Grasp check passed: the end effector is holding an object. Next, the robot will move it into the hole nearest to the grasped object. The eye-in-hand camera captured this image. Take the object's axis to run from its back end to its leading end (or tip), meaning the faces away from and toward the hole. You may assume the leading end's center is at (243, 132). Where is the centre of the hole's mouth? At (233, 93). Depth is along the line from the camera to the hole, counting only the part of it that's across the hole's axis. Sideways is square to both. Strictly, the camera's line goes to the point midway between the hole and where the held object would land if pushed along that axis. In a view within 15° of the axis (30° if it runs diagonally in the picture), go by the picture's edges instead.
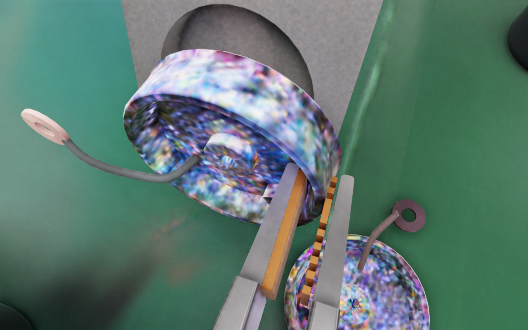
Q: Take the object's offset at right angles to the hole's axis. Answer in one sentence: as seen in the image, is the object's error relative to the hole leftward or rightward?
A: Its error is rightward.
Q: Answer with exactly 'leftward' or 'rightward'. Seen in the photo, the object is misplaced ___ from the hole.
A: rightward
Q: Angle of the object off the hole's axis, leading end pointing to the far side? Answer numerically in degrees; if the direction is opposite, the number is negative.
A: -14
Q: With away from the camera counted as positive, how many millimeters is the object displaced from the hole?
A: -16.7 mm
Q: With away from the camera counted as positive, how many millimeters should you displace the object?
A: 16.7 mm
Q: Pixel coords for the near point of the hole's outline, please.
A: (280, 28)
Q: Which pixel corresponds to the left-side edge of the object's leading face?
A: (156, 75)
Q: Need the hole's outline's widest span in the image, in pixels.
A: 171 px
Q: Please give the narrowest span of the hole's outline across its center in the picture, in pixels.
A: 134 px
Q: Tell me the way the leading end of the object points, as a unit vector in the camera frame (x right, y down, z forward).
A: [0.36, -0.78, 0.50]
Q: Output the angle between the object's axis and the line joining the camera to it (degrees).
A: 56 deg
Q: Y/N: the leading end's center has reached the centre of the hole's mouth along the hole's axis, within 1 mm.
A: no
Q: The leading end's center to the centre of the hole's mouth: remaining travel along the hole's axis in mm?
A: 36.5 mm
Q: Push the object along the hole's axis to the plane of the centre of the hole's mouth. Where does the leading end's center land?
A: (273, 88)
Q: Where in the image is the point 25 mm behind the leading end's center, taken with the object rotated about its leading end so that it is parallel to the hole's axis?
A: (213, 175)
